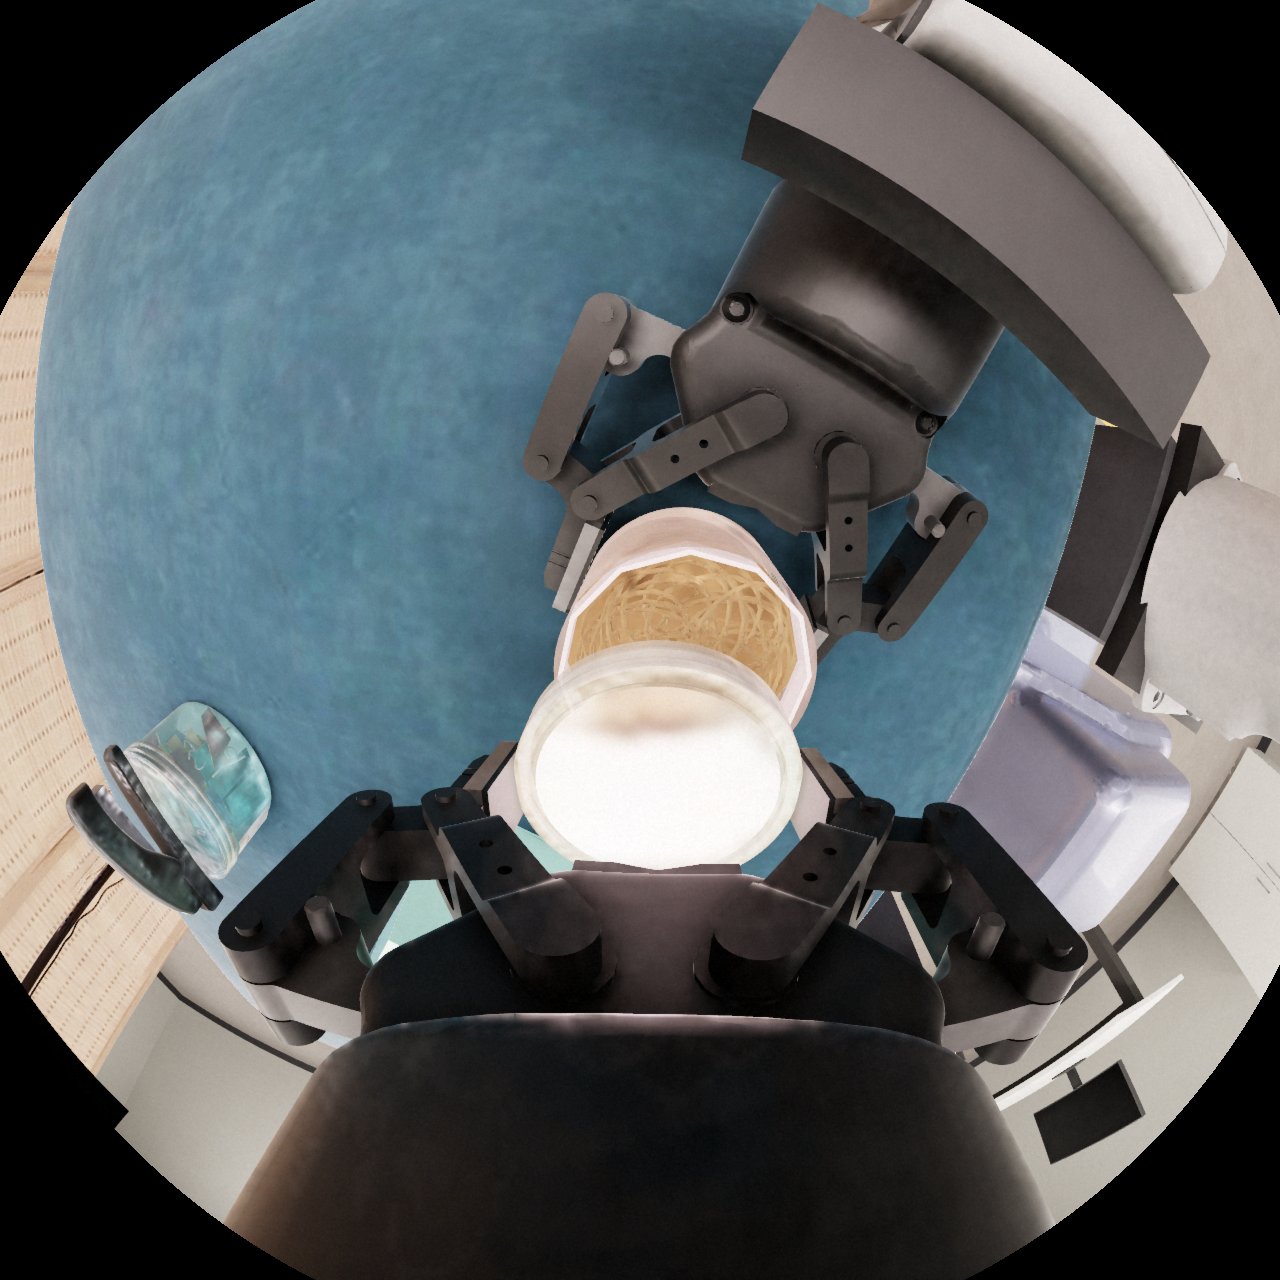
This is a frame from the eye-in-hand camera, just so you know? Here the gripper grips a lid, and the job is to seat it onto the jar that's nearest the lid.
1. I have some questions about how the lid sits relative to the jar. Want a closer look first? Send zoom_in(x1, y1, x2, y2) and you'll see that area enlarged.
zoom_in(430, 410, 1060, 1040)
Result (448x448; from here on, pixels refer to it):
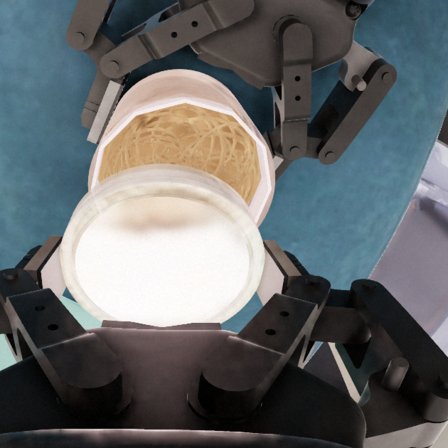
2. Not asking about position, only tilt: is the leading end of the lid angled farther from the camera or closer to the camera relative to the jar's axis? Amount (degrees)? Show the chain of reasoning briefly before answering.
If it were straight, the lid would be seen about 38° from end-on
It's seen about 38° from end-on
Its tail end leans 38 - 38 = 0°
Final answer: 0°
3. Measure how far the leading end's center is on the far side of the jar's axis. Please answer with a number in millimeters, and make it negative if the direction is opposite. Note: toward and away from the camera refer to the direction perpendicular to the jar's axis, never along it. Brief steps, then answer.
Leading end at (162, 252), jar at (180, 190)
Gap along the axis ≈ 6.2 mm
Pushed straight on, it lands at (162, 243)
Its miss has a component of 51.5 px farther from the camera
Scale that way ≈ 1.97 px/mm
Offset = 51.5 / 1.97 = 26.1 mm
Final answer: 26.1
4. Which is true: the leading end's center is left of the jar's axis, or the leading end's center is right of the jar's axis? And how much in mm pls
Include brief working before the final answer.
Leading end at (162, 252), jar at (180, 190)
Gap along the axis ≈ 6.2 mm
Pushed straight on, it lands at (162, 243)
Its miss has a component of 22.0 px left
Scale that way ≈ 2.34 px/mm
Offset = 22.0 / 2.34 = 9.4 mm
Final answer: Left, 9.4 mm
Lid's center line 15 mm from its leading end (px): (161, 274)
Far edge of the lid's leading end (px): (168, 315)
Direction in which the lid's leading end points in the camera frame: [0.04, -0.40, 0.92]
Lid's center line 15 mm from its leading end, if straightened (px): (163, 274)
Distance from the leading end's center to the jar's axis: 27.8 mm
